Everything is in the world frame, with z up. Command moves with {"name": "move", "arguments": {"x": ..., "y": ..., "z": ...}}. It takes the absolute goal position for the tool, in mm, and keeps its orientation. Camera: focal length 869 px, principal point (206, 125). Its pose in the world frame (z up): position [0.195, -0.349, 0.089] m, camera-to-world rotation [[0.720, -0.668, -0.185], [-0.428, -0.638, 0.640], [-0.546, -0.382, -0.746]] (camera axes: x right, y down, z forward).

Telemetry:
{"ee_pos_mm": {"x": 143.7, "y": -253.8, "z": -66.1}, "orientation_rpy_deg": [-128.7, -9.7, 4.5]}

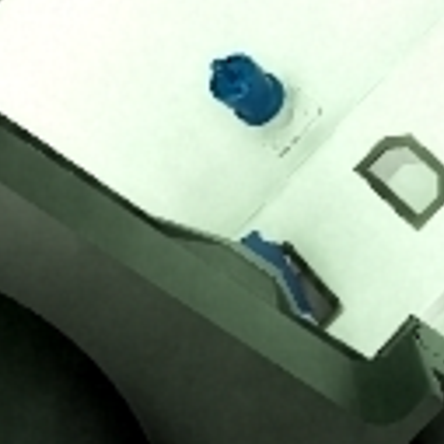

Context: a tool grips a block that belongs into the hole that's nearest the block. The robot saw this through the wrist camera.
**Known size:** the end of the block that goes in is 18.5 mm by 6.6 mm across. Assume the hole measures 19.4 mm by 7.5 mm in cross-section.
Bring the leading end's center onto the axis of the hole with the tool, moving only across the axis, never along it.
{"name": "move", "arguments": {"x": 143.7, "y": -253.7, "z": -66.1}}
